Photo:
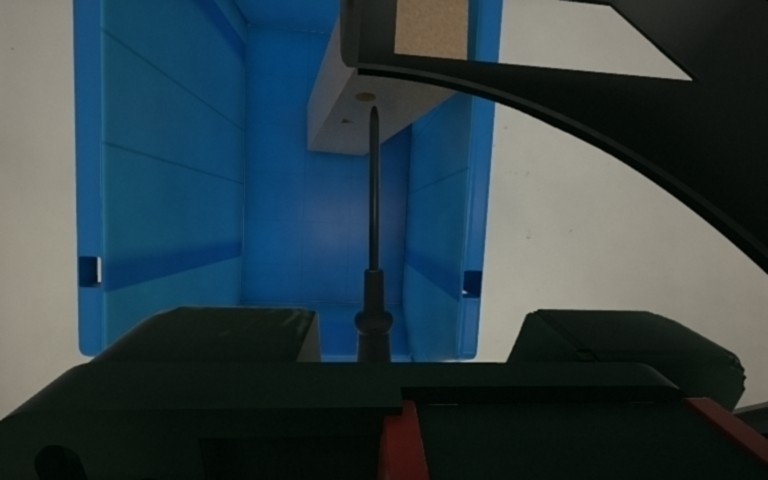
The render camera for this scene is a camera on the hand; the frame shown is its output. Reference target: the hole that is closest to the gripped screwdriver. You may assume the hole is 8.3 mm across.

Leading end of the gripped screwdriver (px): (374, 106)
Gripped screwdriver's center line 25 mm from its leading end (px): (374, 171)
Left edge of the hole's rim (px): (354, 96)
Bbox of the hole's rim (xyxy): [355, 92, 376, 101]
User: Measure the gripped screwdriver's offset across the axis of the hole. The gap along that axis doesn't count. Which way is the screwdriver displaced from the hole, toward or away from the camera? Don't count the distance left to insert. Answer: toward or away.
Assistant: toward
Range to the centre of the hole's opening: 12.5 cm
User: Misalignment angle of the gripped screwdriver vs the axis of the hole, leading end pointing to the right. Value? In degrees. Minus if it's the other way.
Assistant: 0
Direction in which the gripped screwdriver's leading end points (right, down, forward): [0.00, -1.00, -0.08]
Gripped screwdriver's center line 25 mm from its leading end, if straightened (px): (373, 171)
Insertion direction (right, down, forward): [0.01, -1.00, -0.07]
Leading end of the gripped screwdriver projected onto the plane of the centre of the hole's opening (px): (374, 95)
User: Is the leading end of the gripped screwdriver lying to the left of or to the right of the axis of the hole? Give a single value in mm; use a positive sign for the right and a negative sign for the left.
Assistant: 3.4
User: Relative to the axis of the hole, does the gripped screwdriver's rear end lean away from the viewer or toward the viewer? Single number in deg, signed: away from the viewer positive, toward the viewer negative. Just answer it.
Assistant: 1
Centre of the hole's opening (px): (365, 97)
